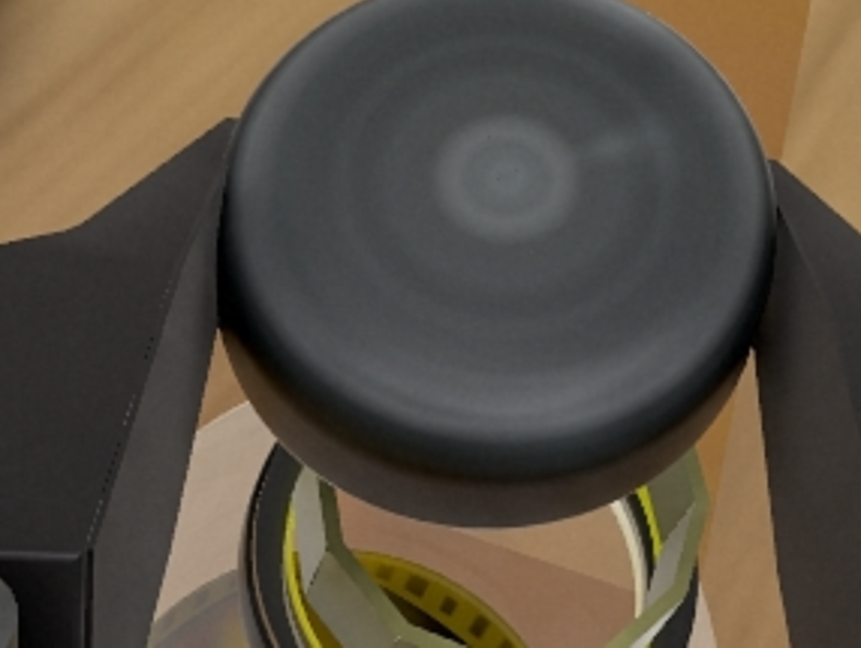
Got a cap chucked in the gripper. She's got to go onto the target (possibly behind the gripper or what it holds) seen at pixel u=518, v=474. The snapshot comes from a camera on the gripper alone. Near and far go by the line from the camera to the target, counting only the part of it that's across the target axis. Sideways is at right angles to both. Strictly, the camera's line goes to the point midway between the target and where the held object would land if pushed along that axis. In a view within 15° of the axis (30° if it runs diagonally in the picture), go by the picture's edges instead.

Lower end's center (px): (493, 265)
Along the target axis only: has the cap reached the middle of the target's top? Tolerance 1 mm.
No
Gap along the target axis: 27.3 mm
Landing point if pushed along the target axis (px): (412, 434)
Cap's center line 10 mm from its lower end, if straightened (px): (529, 192)
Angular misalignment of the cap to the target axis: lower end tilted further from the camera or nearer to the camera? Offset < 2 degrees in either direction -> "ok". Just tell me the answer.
Further
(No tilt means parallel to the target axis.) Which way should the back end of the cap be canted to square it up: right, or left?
It should be canted right.
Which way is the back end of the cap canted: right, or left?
It's canted left.
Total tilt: 12 degrees
